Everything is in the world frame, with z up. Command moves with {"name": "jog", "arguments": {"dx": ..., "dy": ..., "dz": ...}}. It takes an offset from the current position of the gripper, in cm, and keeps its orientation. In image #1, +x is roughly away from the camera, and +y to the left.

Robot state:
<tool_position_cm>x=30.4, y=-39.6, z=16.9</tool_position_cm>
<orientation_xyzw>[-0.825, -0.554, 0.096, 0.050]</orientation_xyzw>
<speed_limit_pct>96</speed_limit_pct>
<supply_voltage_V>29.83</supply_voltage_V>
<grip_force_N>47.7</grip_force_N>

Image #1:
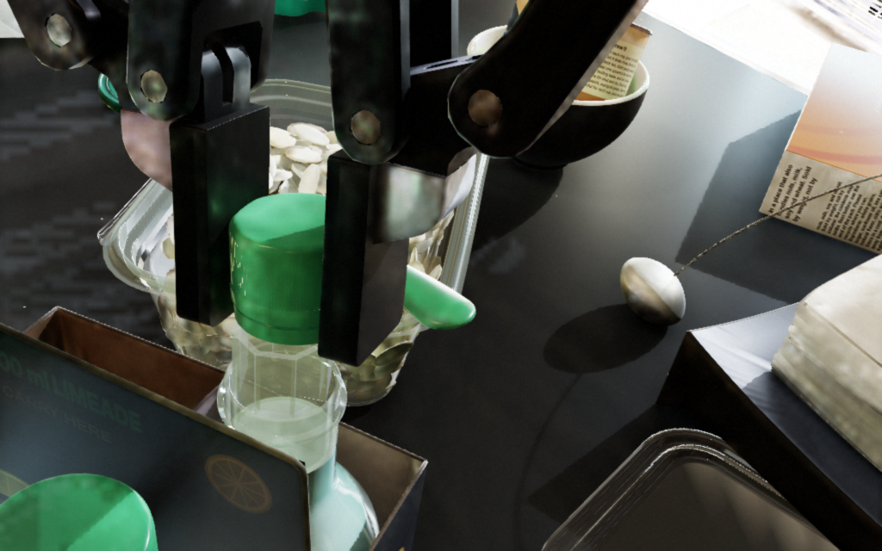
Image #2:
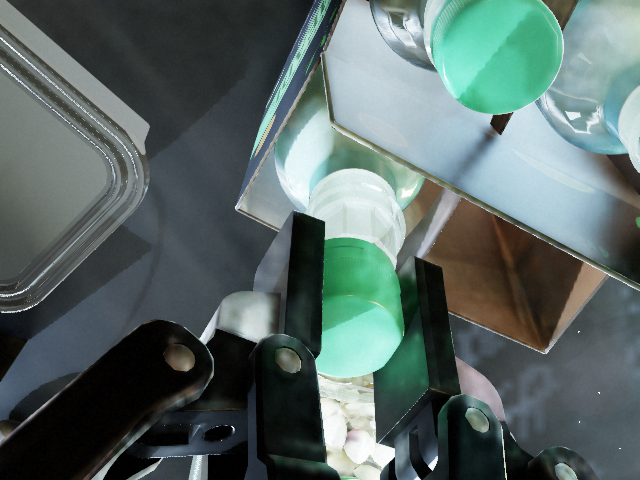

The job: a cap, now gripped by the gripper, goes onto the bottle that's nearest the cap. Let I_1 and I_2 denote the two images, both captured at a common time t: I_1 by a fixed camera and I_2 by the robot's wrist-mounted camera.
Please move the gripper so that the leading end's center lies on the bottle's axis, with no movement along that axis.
{"name": "jog", "arguments": {"dx": 0.0, "dy": 0.3, "dz": 0.0}}
